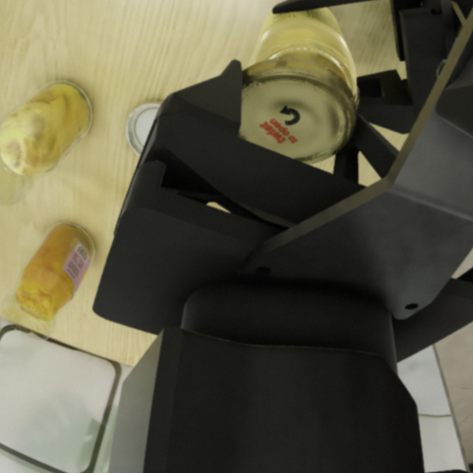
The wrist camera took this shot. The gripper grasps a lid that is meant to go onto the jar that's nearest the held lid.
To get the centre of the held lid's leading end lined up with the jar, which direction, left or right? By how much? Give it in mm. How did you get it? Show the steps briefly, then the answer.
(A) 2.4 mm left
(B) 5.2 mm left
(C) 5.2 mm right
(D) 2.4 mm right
Leading end at x=289, y=110, jar at x=301, y=100
Gap along the axis ≈ 12.1 mm
Pushed straight on, it lands at x=290, y=100
Its miss has a component of 11.5 px left
Scale that way ≈ 2.23 px/mm
Offset = 11.5 / 2.23 = 5.2 mm
So: C
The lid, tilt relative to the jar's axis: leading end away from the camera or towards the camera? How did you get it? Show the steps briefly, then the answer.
If it were straight, the lid would be seen about 22° from end-on
It's seen about 42° from end-on
Its back end leans 42 - 22 = 20° away from the camera, so its leading end points towards the camera
So: Towards
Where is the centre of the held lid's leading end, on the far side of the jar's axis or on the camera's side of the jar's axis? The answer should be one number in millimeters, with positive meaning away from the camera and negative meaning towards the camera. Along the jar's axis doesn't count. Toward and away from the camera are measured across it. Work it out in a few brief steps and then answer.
Leading end at x=289, y=110, jar at x=301, y=100
Gap along the axis ≈ 12.1 mm
Pushed straight on, it lands at x=290, y=100
Its miss has a component of 0.0 px towards the camera
Scale that way ≈ 2.08 px/mm
Offset = 0.0 / 2.08 = 0.0 mm
So: 0.0
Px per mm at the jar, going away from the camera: 2.1
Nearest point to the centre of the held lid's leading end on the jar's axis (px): x=301, y=111
